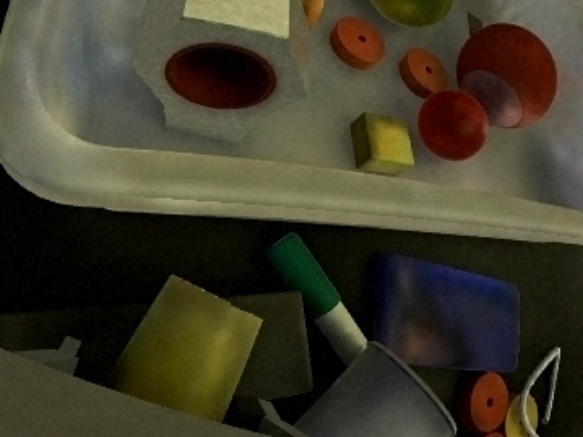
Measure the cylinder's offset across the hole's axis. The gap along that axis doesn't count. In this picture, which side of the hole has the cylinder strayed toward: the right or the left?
It has strayed toward the right.
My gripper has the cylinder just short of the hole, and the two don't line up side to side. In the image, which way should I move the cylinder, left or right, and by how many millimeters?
Left, 8 mm
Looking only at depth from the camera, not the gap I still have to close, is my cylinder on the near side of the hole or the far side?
It's on the near side.
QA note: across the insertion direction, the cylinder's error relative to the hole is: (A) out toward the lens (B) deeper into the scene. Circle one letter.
A
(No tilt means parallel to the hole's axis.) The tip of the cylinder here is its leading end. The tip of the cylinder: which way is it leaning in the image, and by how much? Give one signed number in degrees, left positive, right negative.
-20°
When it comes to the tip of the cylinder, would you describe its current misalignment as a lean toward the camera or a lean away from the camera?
Toward
